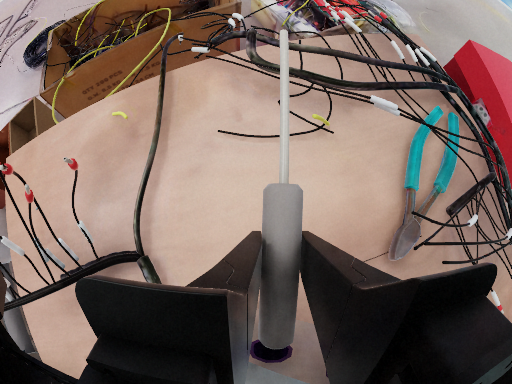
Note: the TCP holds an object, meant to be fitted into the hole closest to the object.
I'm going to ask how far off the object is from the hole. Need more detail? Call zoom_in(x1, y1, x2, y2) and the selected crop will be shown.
zoom_in(170, 174, 380, 384)
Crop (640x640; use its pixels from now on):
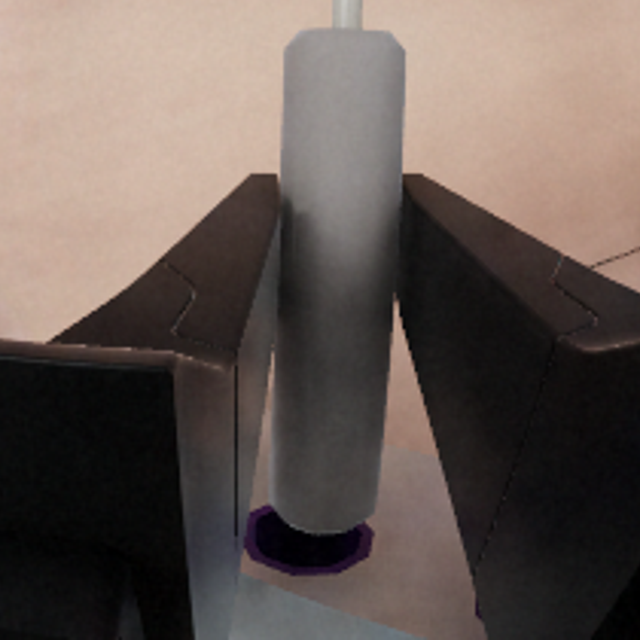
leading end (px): (322, 512)
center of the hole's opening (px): (306, 535)
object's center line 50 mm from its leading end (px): (340, 202)
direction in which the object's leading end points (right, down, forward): [-0.03, 1.00, -0.02]
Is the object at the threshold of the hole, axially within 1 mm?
no
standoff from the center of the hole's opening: 6 mm
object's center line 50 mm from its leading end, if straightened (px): (350, 203)
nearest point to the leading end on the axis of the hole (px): (309, 503)
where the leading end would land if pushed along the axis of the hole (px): (318, 543)
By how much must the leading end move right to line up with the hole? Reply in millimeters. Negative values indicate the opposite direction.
-2
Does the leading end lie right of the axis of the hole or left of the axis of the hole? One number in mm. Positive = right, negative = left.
2
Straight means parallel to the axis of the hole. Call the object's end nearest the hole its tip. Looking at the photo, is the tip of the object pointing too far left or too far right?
It's pointing too far right.
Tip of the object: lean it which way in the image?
Left
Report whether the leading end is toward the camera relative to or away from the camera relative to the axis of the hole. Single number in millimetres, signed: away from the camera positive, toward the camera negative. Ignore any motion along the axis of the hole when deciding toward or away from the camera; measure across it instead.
-2
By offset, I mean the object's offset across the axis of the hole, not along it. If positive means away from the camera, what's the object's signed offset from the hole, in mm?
-2 mm
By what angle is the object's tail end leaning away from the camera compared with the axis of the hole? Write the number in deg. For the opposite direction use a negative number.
0.9
